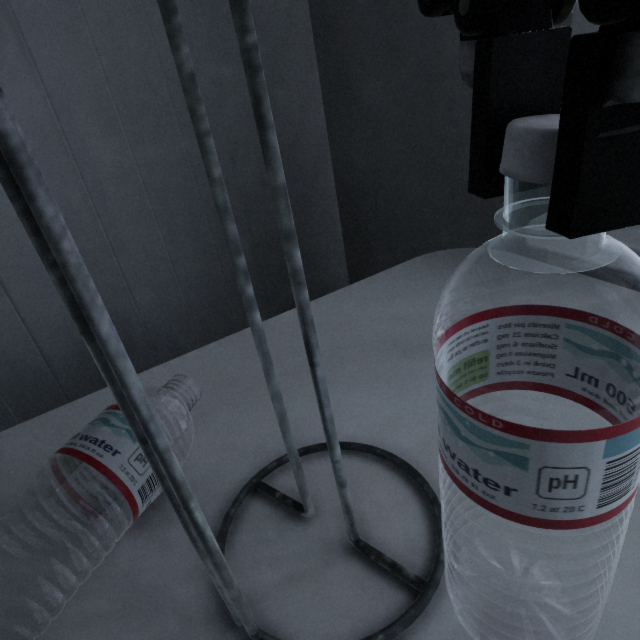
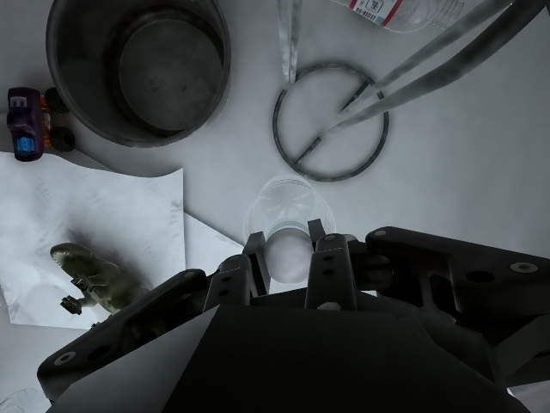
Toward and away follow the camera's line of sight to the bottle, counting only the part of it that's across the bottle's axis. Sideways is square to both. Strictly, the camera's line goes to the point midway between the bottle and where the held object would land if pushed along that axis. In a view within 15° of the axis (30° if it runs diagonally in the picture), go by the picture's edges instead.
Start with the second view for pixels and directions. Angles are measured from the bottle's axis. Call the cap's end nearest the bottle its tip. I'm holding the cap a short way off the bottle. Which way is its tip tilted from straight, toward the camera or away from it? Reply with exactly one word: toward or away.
toward

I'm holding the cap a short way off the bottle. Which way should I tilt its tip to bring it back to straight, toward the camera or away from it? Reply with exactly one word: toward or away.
away
